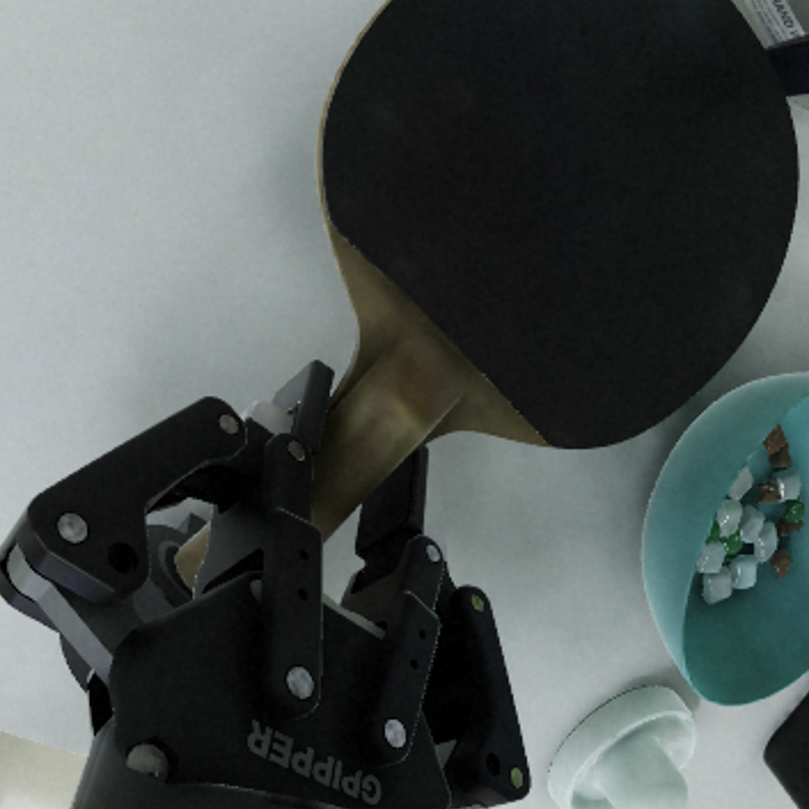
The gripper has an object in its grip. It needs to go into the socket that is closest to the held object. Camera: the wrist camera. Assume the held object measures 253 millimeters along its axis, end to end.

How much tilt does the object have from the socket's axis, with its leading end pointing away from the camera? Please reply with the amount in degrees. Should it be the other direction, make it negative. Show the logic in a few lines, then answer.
If it were straight, the object would be seen about 69° from end-on
It's seen about 65° from end-on
Its back end leans 69 - 65 = 4° closer to the camera, so its leading end points farther from the camera
So: 4
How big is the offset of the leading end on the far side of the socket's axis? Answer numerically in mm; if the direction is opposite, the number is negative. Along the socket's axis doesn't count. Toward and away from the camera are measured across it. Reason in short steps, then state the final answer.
Leading end at (215, 589), socket at (210, 587)
Gap along the axis ≈ 3.6 mm
Pushed straight in, it lands at (207, 597)
Its miss has a component of 8.8 px closer to the camera
Scale that way ≈ 1.16 px/mm
Offset = 8.8 / 1.16 = 7.6 mm
So: -7.6
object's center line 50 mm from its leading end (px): (324, 472)
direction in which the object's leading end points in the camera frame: [-0.66, 0.71, 0.26]
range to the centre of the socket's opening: 21.5 cm
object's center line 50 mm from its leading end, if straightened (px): (326, 471)
